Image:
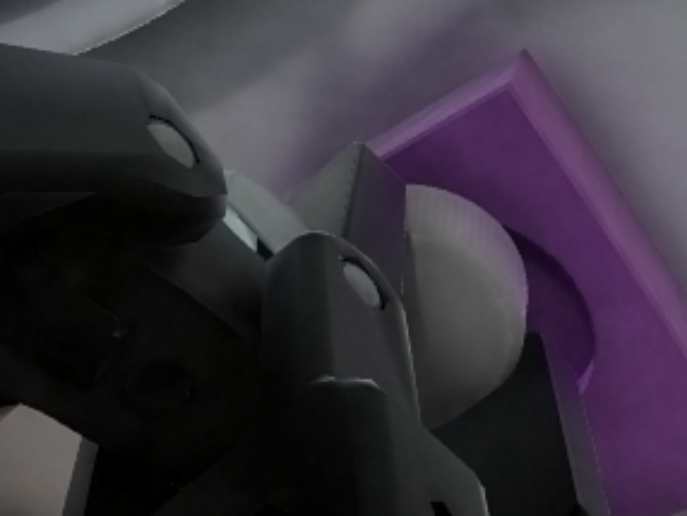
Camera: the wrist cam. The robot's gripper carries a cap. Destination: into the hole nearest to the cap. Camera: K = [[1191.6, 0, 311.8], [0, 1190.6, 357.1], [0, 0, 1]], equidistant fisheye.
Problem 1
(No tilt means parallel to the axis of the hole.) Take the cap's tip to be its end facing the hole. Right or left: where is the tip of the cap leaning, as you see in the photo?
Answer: left
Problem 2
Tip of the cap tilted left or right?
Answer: Left
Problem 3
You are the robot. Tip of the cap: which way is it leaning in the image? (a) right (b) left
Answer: b
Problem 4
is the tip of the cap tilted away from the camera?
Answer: yes
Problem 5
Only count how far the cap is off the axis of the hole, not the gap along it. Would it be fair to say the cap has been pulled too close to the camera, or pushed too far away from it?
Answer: pulled
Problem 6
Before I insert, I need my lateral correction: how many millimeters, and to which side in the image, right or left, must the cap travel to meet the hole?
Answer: 8.2 mm, right
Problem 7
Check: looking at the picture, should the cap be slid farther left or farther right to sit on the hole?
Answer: Farther right
